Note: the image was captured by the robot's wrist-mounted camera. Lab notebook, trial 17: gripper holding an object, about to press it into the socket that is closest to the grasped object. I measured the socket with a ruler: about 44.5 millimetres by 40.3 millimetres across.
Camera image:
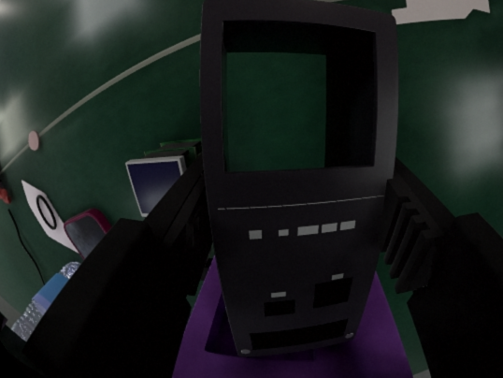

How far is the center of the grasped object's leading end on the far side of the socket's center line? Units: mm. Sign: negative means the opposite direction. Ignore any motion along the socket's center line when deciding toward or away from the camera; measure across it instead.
-1

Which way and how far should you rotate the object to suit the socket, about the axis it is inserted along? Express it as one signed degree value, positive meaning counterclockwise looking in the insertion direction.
-11°

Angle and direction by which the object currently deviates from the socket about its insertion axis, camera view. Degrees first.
11° counterclockwise

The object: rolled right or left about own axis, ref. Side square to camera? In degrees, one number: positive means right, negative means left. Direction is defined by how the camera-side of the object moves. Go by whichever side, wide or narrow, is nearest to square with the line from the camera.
10

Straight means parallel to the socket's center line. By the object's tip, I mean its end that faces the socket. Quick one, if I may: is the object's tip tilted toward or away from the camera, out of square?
Toward

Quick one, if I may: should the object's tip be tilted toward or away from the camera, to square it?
Away

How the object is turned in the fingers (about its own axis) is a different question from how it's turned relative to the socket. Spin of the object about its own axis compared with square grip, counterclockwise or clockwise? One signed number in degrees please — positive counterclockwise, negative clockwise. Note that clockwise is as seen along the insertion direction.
10
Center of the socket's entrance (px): (264, 312)
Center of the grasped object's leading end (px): (287, 308)
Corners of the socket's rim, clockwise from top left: (227, 271), (311, 275), (317, 360), (203, 351)
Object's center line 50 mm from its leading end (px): (288, 194)
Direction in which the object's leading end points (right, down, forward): [0.00, 0.98, 0.21]
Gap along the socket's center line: 4 mm
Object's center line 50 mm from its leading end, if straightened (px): (290, 201)
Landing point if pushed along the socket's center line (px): (287, 313)
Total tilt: 5°
